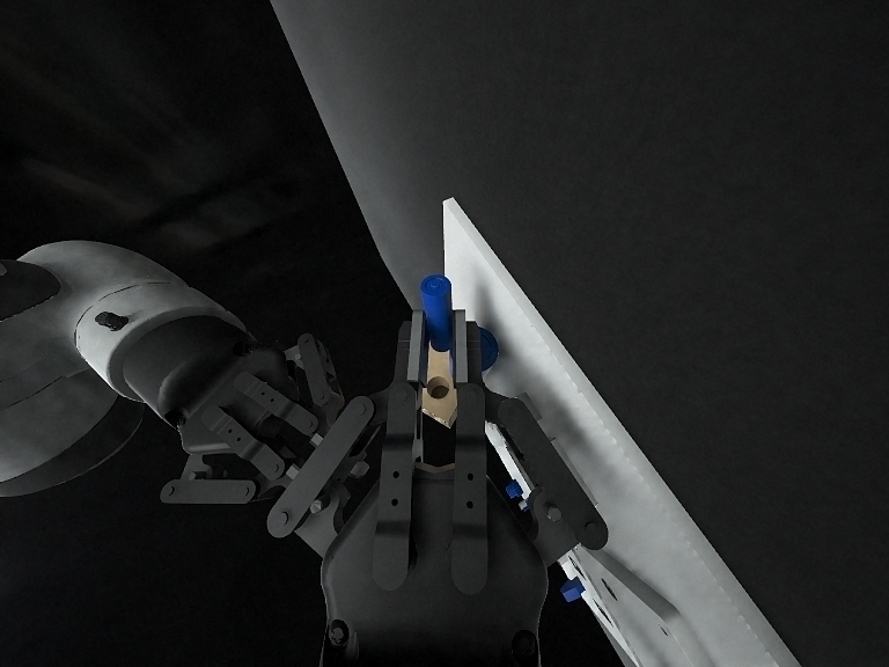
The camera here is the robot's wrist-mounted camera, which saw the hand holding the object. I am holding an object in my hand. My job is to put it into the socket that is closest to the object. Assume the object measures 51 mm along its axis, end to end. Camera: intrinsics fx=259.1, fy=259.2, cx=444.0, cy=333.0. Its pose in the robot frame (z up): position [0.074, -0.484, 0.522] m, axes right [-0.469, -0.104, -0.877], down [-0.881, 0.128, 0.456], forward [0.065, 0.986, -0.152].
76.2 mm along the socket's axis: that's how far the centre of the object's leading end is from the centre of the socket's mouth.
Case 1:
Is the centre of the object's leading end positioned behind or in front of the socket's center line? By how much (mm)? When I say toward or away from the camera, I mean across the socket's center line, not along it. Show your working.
Leading end at (442, 343), socket at (438, 387)
Gap along the axis ≈ 76.2 mm
Pushed straight in, it lands at (449, 378)
Its miss has a component of 5.9 px away from the viewer
Scale that way ≈ 1.12 px/mm
Offset = 5.9 / 1.12 = 5.3 mm
Answer: 5.3 mm behind
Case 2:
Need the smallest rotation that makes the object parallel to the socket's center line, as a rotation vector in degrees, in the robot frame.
[-5, -2, -7]
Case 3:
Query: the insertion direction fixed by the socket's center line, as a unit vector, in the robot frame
[-0.36, 0.93, 0.00]
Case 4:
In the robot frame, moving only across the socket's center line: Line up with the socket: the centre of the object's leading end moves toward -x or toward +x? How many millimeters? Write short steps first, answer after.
Move to the right ≈ -11.4 mm, along [-0.21, -0.08, -0.97]
Move away from the viewer ≈ -5.3 mm, along [0.91, 0.35, -0.22]
x: -11.4 × -0.21 + -5.3 × 0.91 = -2.4 mm
Answer: 2.4 mm -x
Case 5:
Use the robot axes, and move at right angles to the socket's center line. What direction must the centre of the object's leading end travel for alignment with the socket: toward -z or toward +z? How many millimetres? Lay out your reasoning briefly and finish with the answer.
Move to the right ≈ -11.4 mm, along [-0.21, -0.08, -0.97]
Move away from the viewer ≈ -5.3 mm, along [0.91, 0.35, -0.22]
z: -11.4 × -0.97 + -5.3 × -0.22 = 12.2 mm
Answer: 12.2 mm +z
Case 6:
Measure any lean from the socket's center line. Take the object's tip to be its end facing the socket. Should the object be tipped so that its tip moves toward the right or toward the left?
Its tip should move toward the right.
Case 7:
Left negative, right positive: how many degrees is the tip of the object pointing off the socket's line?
-3°
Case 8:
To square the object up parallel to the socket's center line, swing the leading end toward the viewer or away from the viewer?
away
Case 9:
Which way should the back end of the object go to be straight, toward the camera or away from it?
Toward the camera, by 8°.
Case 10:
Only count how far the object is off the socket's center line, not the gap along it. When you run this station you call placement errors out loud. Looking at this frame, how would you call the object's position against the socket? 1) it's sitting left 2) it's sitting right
2
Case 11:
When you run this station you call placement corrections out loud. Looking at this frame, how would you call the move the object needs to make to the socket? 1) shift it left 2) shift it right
1
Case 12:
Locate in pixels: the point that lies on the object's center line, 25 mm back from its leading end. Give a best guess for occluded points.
(439, 318)
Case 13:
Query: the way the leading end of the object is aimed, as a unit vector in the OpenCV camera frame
[0.05, 0.56, 0.83]
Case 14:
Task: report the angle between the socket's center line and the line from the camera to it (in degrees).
15
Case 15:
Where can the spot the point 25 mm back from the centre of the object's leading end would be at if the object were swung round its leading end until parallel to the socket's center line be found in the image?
(438, 323)
